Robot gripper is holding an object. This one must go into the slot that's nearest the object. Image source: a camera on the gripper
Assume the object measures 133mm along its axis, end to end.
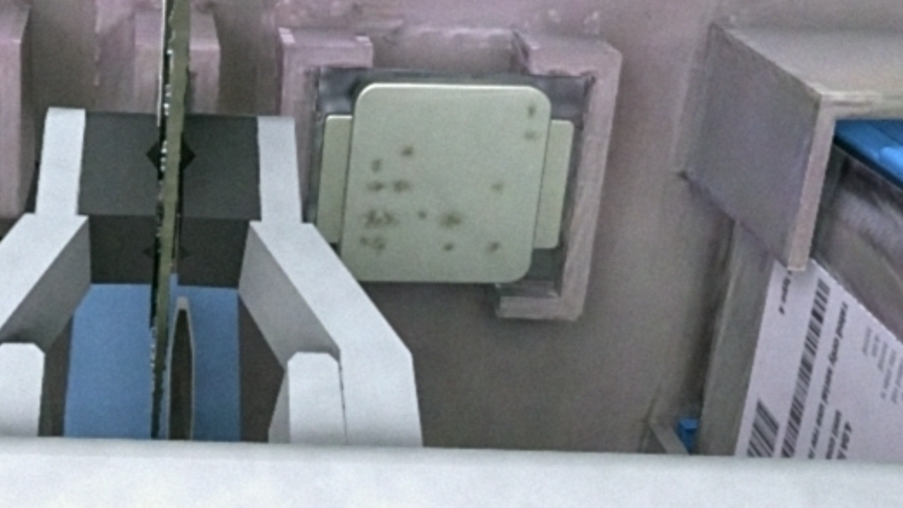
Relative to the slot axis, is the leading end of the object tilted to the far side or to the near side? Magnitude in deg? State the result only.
Far side, 1 degree
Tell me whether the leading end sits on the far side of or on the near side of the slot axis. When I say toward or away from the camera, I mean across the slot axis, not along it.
Far side
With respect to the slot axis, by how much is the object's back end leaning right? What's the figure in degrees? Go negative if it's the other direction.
1
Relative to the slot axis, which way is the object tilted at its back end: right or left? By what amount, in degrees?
Right, 1 degree
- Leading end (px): (157, 352)
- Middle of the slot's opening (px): (180, 390)
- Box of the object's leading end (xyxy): [150, 273, 162, 438]
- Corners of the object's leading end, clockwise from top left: (155, 273), (162, 274), (158, 438), (150, 437)
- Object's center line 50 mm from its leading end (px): (165, 210)
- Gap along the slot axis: 5.2 mm
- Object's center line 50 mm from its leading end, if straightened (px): (162, 204)
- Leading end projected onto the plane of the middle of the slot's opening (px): (156, 364)
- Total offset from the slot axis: 6.5 mm
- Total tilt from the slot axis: 1 degree
